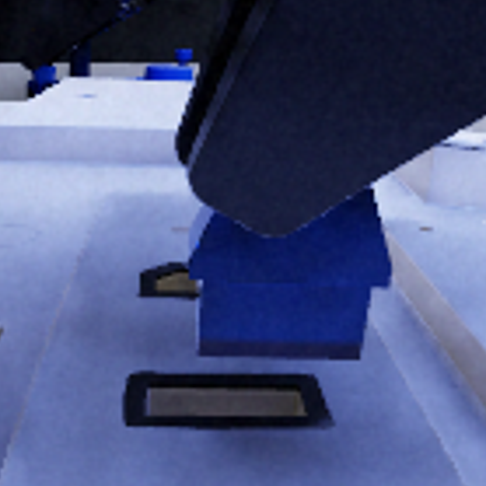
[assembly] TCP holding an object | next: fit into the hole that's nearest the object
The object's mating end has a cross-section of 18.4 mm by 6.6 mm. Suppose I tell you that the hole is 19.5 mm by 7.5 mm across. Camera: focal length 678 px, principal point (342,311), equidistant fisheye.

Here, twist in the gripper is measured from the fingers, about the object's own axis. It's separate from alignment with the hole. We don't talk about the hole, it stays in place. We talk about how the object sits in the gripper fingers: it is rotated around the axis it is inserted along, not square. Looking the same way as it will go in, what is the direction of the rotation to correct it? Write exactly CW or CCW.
CCW
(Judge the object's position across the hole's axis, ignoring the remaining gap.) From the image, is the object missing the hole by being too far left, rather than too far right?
No
